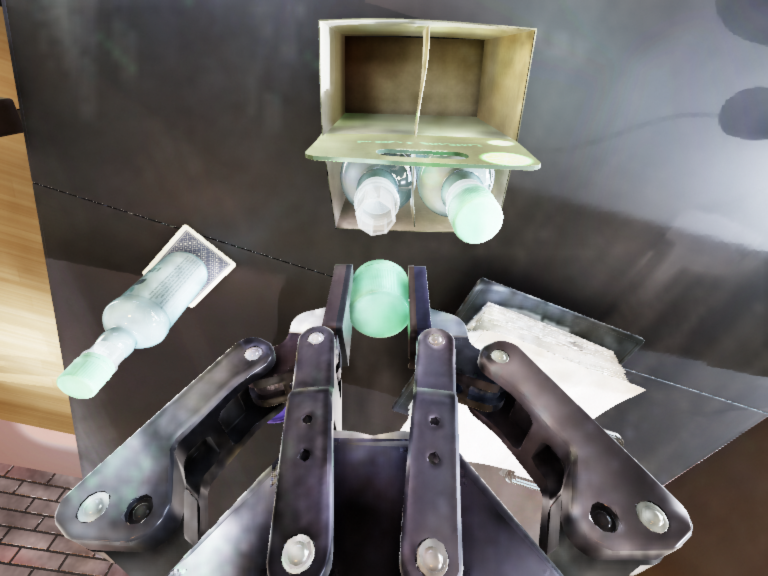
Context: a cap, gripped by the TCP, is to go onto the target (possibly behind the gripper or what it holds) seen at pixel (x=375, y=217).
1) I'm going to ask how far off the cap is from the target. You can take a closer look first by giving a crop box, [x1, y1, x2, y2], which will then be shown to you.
[290, 170, 480, 360]
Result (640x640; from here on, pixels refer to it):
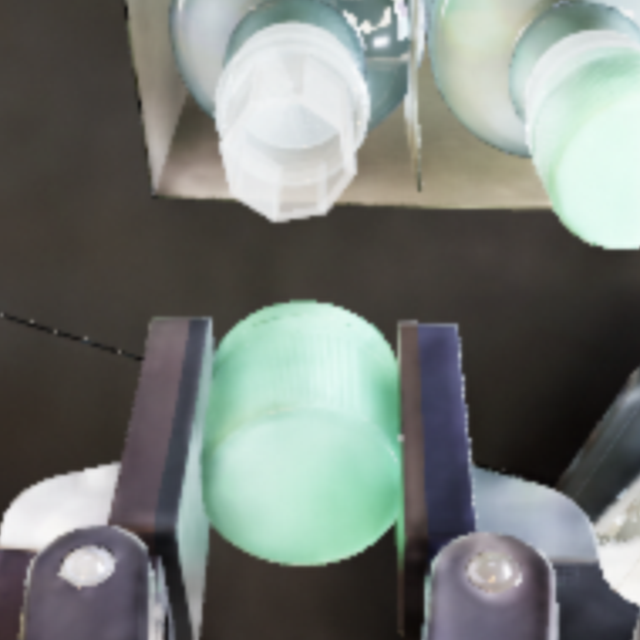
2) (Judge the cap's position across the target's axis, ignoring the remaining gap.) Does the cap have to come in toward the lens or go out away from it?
in
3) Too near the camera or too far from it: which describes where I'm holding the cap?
Too far from it.
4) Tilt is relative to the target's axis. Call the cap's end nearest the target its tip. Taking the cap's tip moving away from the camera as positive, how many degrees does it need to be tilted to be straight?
2°
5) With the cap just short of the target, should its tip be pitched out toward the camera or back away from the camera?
Back away from the camera
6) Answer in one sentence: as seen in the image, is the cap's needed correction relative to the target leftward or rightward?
Its needed correction is leftward.
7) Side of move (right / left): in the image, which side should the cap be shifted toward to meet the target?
Left
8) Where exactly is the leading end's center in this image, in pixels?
x=304, y=381
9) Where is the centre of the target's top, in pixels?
x=288, y=159
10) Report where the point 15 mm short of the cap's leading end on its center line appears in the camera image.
x=302, y=451
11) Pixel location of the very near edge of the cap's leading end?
x=309, y=300
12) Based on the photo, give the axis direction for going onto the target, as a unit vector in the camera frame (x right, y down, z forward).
[0.01, -0.55, 0.84]
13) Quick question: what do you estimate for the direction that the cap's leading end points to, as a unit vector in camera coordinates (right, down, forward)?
[0.01, -0.58, 0.81]
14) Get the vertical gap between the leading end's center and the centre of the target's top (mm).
35.2
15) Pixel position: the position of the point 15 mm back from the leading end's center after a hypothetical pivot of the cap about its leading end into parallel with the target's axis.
x=302, y=447
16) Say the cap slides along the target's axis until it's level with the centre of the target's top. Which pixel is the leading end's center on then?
x=308, y=261
